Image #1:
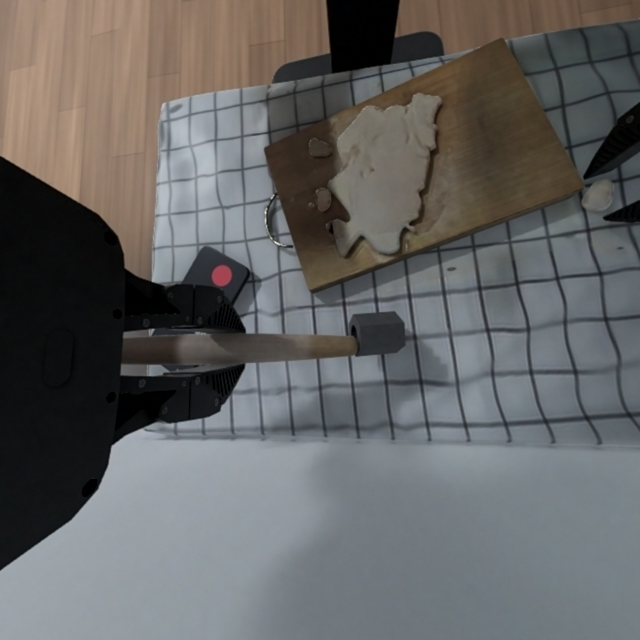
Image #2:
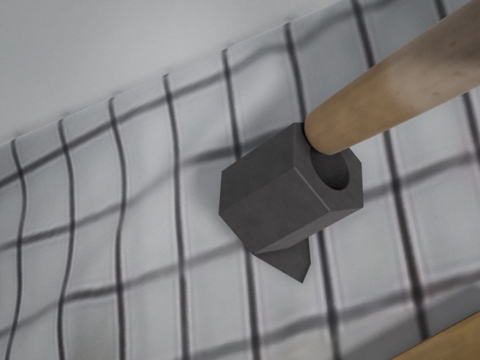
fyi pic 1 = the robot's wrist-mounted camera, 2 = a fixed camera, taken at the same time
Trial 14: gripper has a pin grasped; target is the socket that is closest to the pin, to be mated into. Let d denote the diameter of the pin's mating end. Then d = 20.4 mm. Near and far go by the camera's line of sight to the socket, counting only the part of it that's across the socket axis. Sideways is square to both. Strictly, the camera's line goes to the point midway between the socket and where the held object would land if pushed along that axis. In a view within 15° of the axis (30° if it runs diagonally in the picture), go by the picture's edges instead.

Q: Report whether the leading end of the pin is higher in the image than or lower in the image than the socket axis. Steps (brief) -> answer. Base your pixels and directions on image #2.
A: Leading end at (317, 135), socket at (329, 164)
Gap along the axis ≈ 1.3 mm
Pushed straight in, it lands at (314, 137)
Its miss has a component of 31.4 px toward the top of the picture
Scale that way ≈ 2.66 px/mm
Offset = 31.4 / 2.66 = 11.8 mm
Final answer: higher

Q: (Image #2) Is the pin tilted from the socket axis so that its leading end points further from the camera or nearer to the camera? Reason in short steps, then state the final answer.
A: If it were straight, the pin would be seen about 57° from end-on
It's seen about 53° from end-on
Its back end leans 57 - 53 = 4° nearer to the camera, so its leading end points further from the camera
Final answer: further

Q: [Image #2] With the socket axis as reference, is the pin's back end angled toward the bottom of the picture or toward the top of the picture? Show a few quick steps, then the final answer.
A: Leading end at (317, 135)
50 mm back along its center line: (420, 75)
If it were straight, that would be at (421, 68)
The difference has a component of 5.9 px toward the bottom of the picture
At about 2.97 px/mm, that's 5.9 / 2.97 = 2.0 mm
Its back end leans asin(2.0 / 50) = 2° that way, so its leading end points toward the top of the picture
Final answer: down
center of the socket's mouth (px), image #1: (354, 335)
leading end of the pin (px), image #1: (355, 345)
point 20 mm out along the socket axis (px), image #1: (333, 337)
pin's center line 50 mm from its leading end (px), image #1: (302, 346)
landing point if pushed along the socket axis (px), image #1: (357, 345)
